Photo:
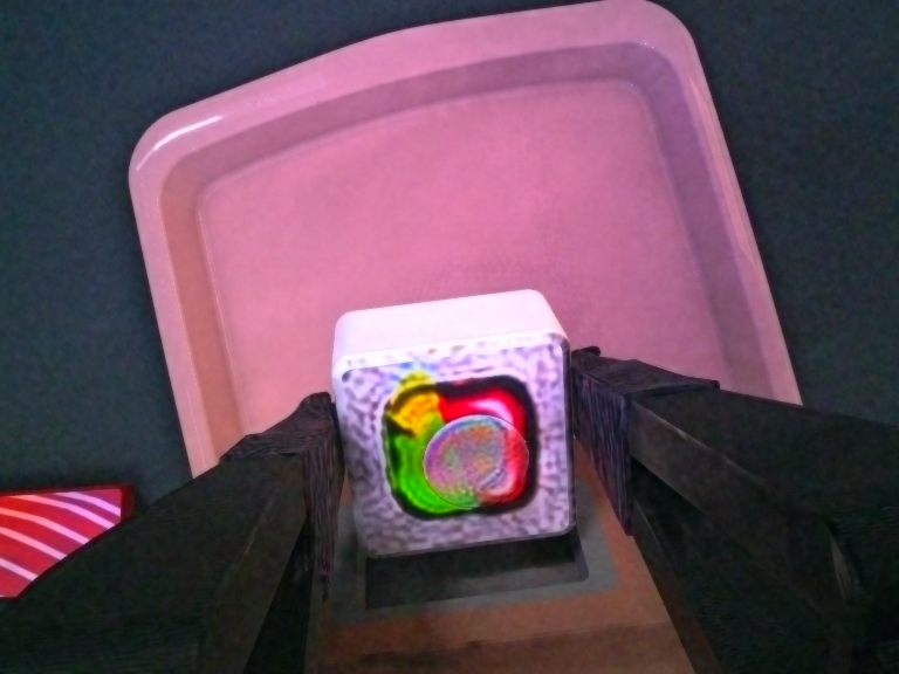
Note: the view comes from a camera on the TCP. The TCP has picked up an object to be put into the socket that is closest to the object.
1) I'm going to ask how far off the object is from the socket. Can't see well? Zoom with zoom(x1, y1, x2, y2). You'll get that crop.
zoom(220, 160, 660, 600)
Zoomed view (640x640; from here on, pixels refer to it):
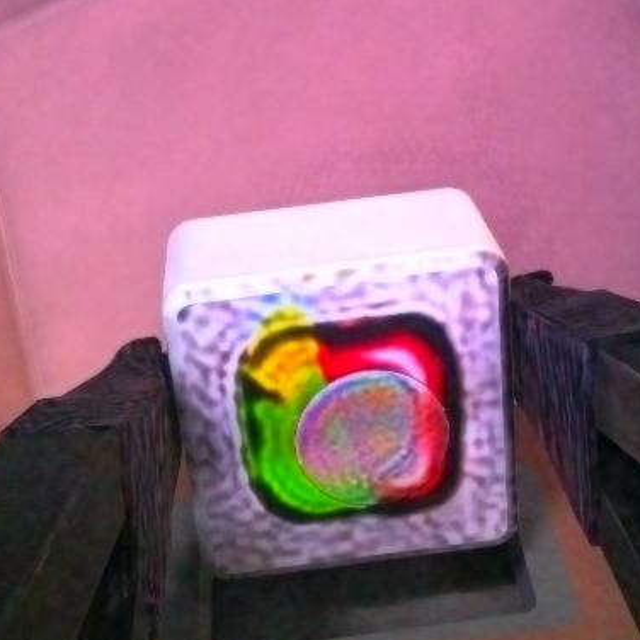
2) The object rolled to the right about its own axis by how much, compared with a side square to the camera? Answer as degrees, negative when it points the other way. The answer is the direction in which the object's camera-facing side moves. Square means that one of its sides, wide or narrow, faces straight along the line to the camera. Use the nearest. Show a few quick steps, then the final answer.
Across its leading end, its midline runs from (209, 538) to (499, 502)
Square to the camera, that would run from (210, 534) to (501, 505)
So it's rolled about 3° to the right
Final answer: +3
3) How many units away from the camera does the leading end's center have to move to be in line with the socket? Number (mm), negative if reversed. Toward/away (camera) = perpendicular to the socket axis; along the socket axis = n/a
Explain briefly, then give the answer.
Leading end at (355, 520), socket at (360, 560)
Gap along the axis ≈ 3.4 mm
Pushed straight in, it lands at (357, 540)
Its miss has a component of 19.7 px further from the camera
Scale that way ≈ 5.71 px/mm
Offset = 19.7 / 5.71 = 3.5 mm
Final answer: -3.5
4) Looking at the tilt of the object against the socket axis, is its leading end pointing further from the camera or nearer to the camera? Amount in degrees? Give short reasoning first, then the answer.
Leading end at (355, 520)
30 mm back along its center line: (333, 297)
If it were straight, that would be at (333, 319)
The difference has a component of 24.6 px further from the camera
At about 4.83 px/mm, that's 24.6 / 4.83 = 5.1 mm
Its back end leans asin(5.1 / 30) = 10° that way, so its leading end points nearer to the camera
Final answer: 10 degrees nearer
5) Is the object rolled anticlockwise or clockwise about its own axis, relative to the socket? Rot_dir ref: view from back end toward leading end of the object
anticlockwise
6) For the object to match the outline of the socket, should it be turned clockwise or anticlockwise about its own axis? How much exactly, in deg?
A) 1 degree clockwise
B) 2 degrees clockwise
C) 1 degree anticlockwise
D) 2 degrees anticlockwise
B
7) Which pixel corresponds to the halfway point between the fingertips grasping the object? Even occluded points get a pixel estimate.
(336, 334)
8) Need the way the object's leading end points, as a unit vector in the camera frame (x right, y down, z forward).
[0.09, 0.93, 0.36]
